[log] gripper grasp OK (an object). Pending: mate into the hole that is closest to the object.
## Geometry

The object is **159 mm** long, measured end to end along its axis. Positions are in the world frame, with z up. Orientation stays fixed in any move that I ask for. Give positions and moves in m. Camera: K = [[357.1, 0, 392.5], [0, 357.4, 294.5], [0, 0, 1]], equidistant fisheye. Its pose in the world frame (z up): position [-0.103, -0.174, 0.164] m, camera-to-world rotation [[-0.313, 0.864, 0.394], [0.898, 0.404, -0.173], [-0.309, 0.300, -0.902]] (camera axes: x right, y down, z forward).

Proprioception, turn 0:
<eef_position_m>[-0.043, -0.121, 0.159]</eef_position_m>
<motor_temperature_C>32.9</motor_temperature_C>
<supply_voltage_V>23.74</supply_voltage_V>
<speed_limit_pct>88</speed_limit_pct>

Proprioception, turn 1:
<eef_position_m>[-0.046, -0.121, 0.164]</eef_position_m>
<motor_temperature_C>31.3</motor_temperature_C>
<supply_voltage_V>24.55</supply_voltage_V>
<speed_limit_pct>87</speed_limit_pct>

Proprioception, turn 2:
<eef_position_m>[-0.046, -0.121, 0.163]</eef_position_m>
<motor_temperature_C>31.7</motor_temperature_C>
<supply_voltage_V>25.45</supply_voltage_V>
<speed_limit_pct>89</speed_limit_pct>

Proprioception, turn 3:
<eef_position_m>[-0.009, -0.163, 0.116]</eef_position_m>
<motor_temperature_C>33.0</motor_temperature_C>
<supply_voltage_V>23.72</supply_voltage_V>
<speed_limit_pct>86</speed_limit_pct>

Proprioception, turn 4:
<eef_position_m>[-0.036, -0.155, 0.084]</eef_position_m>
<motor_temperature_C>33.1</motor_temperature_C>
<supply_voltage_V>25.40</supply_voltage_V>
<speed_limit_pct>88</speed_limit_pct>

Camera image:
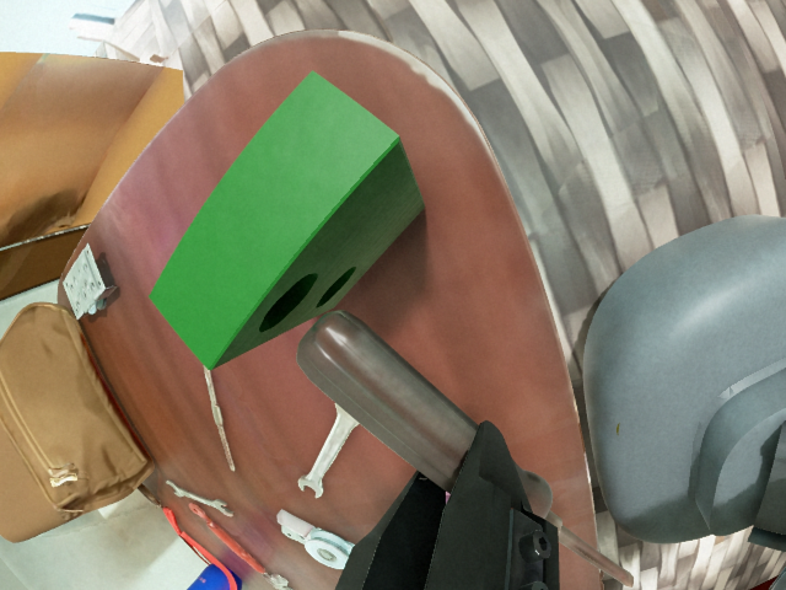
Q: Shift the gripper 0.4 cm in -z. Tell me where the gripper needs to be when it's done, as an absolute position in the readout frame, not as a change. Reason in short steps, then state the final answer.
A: Now at [-0.036, -0.155, 0.084]
Move by [0.000, 0.000, -0.004]
x: -0.036 + 0.000 = -0.036
y: -0.155 + 0.000 = -0.155
z: 0.084 - 0.004 = 0.080
Answer: [-0.036, -0.155, 0.080]
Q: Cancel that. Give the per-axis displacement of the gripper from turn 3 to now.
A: [-0.027, 0.008, -0.032]
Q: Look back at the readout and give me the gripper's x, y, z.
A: [-0.036, -0.155, 0.084]
